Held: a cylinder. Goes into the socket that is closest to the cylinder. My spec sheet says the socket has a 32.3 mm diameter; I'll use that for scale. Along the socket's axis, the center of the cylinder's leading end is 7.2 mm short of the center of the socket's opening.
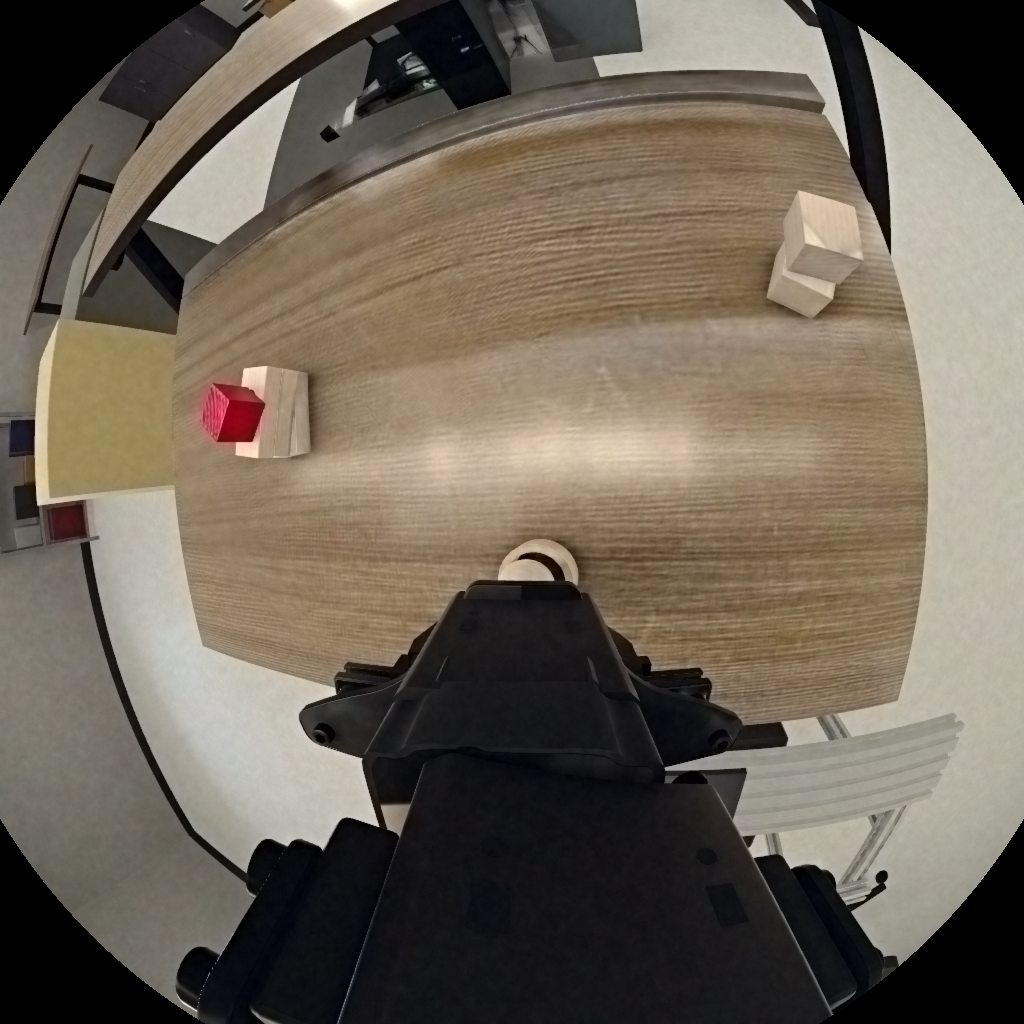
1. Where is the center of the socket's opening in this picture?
(534, 582)

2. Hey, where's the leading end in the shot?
(526, 587)

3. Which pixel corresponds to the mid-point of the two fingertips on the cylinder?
(524, 637)

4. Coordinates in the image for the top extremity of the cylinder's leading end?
(526, 559)

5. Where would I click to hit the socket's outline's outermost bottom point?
(534, 611)

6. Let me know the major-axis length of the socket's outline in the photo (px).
62 px

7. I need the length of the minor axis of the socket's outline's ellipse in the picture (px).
57 px

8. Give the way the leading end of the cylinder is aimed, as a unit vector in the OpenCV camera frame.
[0.04, -0.10, 0.99]

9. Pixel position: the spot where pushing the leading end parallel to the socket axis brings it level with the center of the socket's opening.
(530, 583)

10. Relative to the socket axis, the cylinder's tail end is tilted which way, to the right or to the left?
right

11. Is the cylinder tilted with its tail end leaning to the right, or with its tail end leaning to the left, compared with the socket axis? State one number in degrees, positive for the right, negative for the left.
16
